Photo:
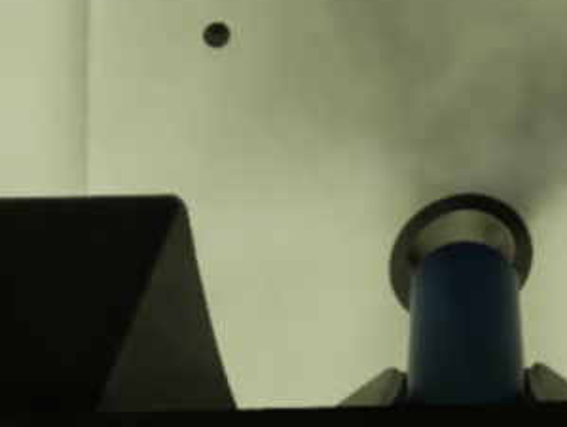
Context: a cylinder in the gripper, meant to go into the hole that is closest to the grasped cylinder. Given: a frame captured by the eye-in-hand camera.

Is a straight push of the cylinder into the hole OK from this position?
No. Swing the cylinder's rear end 10 degrees right, pivoting on its leading end. Then push it straight in.
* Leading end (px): [465, 285]
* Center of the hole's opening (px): [461, 261]
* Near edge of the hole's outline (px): [449, 212]
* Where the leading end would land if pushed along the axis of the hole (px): [460, 264]
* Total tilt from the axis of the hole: 10 degrees
